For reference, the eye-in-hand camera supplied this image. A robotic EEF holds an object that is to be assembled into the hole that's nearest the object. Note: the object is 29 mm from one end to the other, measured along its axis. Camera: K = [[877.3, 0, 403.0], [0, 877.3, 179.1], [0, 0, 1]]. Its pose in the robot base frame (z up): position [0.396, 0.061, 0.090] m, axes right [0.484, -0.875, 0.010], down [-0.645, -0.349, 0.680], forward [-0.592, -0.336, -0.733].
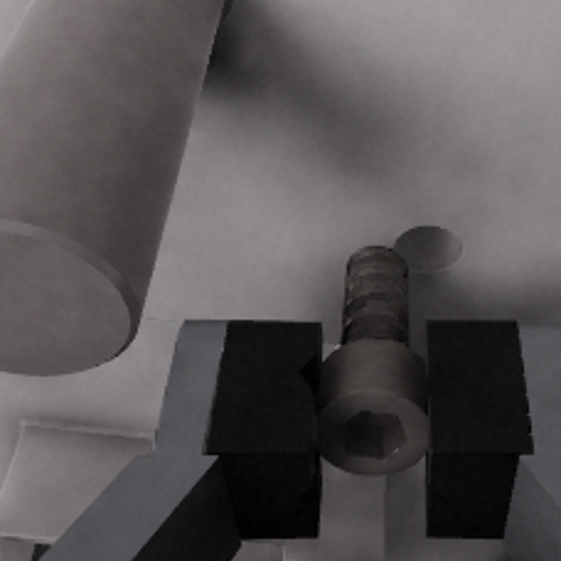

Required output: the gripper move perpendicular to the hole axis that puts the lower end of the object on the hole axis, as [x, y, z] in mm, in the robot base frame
[4.8, -5.0, 0.0]

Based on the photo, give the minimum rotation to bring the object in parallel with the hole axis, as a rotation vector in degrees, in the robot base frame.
[6, -10, 0]

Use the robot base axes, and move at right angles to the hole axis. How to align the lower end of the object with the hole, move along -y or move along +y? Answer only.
-y

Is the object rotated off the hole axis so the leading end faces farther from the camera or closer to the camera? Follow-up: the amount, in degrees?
Farther, 11.7°

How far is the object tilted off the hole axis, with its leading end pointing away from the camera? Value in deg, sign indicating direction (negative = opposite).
+11.7

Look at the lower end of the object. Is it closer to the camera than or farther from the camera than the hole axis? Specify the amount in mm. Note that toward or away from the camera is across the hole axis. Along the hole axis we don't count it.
Farther, 1.7 mm
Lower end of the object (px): [377, 269]
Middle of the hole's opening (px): [428, 250]
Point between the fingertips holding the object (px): [374, 342]
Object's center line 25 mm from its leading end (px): [373, 411]
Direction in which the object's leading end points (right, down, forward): [-0.01, -0.52, 0.86]
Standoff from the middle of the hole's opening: 1.6 mm
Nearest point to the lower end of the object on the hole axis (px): [428, 259]
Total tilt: 11.7°
